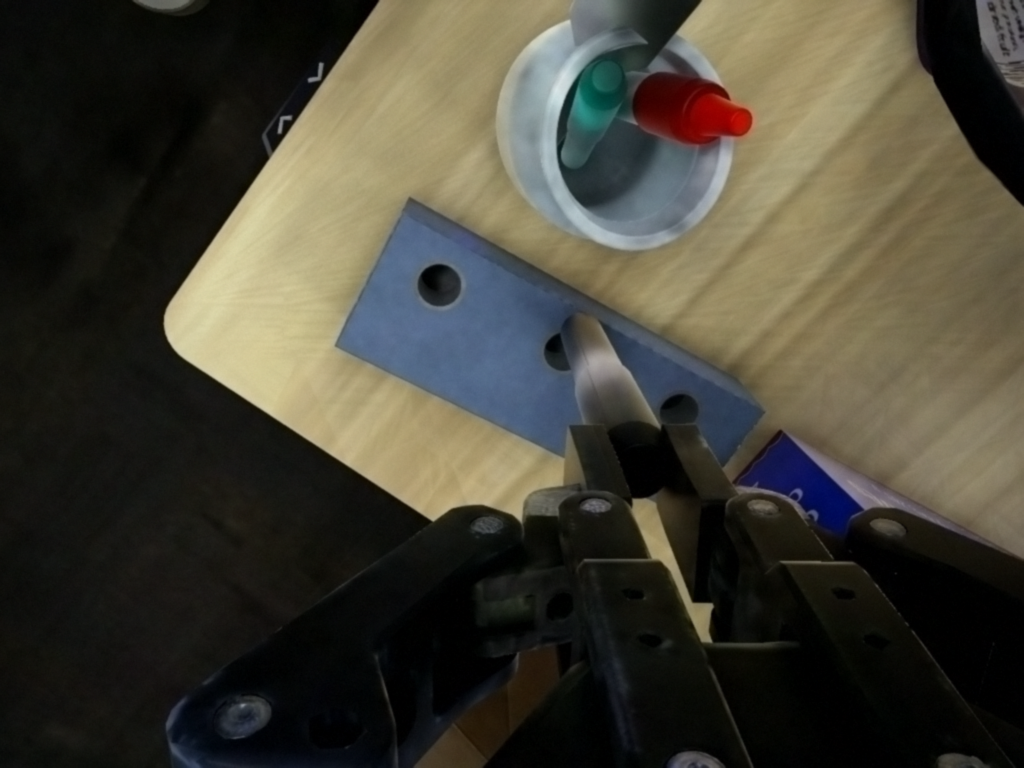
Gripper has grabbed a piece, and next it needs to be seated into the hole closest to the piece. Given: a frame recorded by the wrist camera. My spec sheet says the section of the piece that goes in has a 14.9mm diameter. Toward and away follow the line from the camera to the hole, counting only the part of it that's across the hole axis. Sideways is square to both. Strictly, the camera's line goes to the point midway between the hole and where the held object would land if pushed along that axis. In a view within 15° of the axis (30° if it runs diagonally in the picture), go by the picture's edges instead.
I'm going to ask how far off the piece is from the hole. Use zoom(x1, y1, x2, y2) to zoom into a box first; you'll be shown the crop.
zoom(470, 250, 670, 450)
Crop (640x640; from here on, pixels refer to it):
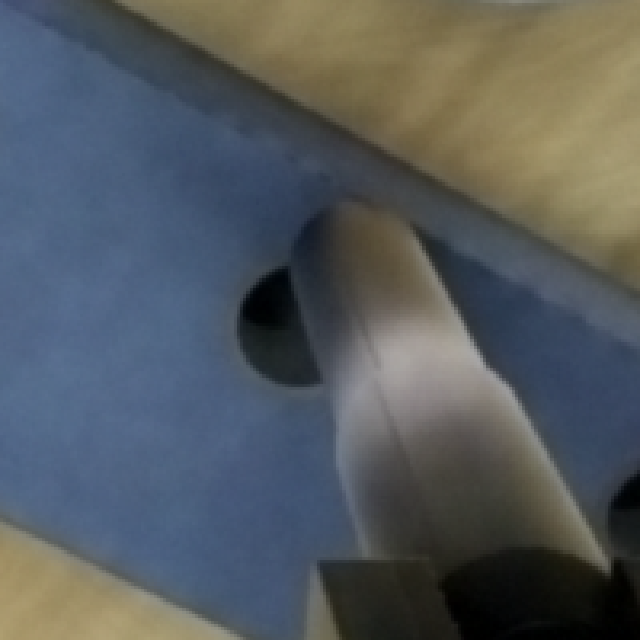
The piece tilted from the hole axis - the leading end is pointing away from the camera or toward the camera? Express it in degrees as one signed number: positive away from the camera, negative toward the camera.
5
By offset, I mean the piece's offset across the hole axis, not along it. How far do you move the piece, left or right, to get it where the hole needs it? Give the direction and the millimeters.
8 mm left
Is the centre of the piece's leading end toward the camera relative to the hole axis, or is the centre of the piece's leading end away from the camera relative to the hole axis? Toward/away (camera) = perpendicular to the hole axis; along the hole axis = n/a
Toward
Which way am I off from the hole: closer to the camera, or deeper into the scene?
Closer to the camera.
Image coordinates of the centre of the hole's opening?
[303, 325]
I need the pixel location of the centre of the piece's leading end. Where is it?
[354, 263]
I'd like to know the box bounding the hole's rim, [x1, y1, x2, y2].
[237, 262, 369, 387]
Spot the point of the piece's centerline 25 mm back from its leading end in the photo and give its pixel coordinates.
[380, 323]
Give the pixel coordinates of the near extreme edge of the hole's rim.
[279, 267]
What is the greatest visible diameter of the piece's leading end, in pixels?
133
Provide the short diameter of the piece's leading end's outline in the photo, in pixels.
127
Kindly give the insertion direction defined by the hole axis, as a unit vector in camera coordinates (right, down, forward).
[-0.06, -0.39, 0.92]
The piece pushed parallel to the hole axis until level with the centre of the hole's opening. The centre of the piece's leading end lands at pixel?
[347, 246]
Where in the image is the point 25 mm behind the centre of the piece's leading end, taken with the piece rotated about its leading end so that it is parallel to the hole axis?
[389, 341]
